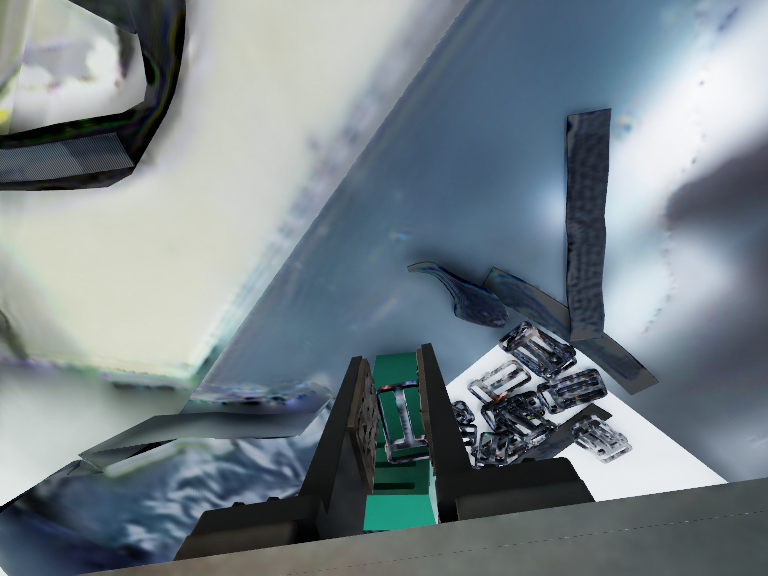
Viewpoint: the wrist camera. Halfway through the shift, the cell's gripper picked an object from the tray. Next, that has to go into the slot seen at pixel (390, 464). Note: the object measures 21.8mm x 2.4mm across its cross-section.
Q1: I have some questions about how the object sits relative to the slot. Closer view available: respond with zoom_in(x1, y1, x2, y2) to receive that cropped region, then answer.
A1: zoom_in(280, 320, 490, 530)
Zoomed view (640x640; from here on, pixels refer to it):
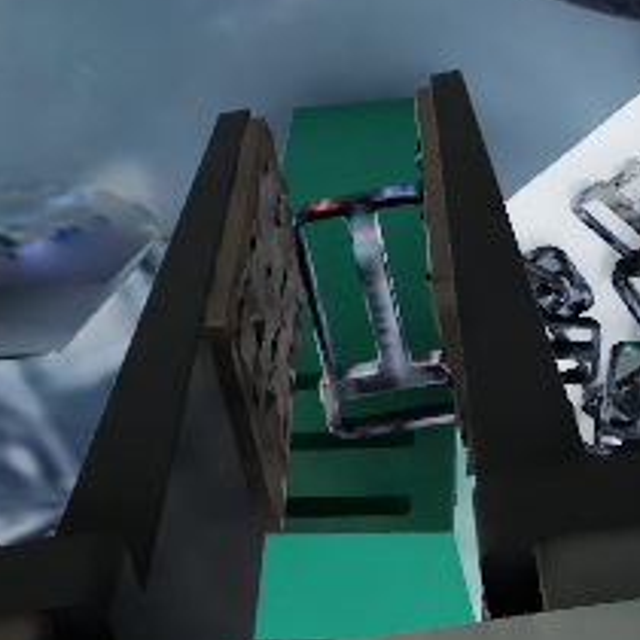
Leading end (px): (409, 424)
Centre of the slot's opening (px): (337, 440)
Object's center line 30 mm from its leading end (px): (364, 235)
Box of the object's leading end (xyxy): [334, 405, 486, 443]
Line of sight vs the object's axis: 52°
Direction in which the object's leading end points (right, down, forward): [0.22, 0.94, 0.26]
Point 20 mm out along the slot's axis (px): (308, 343)
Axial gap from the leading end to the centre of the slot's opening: 5 mm
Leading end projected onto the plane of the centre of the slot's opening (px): (415, 449)

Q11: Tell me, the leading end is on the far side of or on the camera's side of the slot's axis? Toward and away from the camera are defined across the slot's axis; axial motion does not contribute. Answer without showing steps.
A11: Camera's side

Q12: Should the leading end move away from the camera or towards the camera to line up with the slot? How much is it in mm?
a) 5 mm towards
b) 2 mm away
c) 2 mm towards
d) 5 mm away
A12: d

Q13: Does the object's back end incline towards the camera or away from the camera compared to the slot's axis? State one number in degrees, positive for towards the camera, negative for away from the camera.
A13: -13

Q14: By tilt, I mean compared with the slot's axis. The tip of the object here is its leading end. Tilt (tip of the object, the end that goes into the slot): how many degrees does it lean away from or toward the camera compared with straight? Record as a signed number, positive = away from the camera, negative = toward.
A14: -13°

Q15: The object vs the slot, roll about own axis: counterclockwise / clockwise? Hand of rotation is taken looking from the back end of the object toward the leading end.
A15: Counterclockwise

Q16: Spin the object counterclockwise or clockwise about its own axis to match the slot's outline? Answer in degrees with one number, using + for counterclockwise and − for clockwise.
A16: -9
